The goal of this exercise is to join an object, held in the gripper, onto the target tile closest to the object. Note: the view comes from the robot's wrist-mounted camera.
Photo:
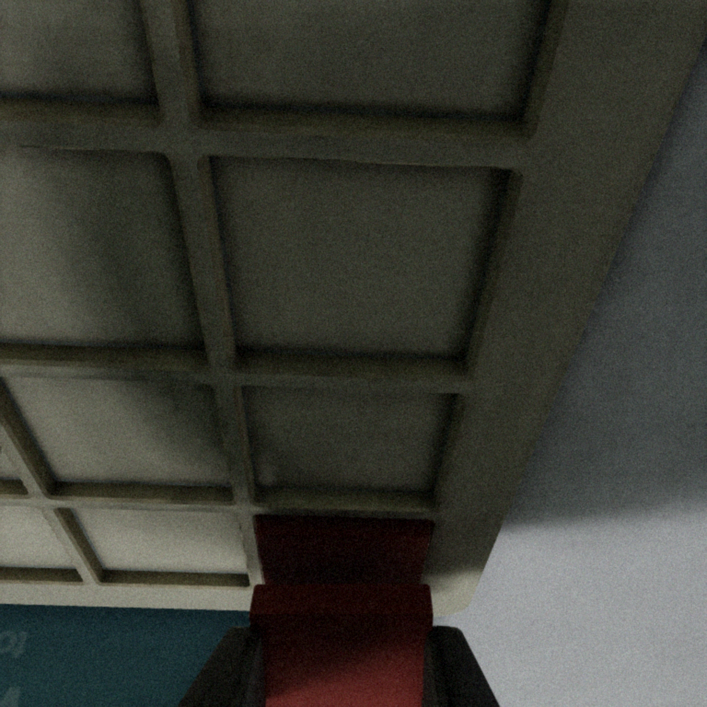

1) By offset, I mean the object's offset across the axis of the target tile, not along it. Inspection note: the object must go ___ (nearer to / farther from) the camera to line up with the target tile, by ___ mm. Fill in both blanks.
Nearer to, 3.6 mm

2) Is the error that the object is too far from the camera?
Yes

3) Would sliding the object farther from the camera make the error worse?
Yes

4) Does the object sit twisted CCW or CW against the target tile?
It sits twisted 2° CCW.

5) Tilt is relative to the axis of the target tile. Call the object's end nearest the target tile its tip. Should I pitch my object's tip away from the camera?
No.

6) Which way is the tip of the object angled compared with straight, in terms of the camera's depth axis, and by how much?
Away from the camera, 19°

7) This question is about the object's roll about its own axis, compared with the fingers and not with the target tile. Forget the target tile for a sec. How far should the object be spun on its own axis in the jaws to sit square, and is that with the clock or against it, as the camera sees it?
2 degrees with the clock

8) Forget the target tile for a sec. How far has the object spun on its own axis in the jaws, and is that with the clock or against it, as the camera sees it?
2 degrees against the clock

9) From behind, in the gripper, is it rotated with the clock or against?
against
